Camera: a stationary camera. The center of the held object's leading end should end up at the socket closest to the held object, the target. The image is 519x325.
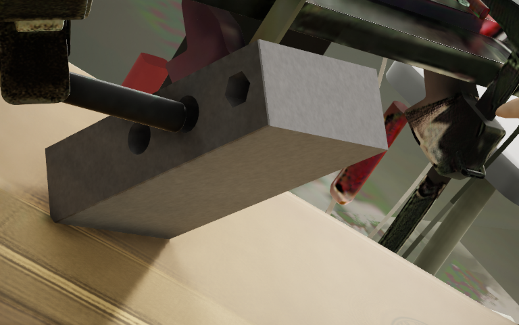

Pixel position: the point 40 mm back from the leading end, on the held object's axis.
(76, 89)
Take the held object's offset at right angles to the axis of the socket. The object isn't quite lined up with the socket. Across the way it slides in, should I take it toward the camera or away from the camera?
toward
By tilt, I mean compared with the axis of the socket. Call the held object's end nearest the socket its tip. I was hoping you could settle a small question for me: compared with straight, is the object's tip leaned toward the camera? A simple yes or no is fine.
Yes
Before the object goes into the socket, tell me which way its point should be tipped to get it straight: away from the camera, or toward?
Away
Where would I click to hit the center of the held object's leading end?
(181, 118)
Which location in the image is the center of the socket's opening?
(186, 114)
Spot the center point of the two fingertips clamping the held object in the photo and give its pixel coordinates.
(35, 77)
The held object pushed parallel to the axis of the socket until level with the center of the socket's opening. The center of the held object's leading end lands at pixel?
(183, 119)
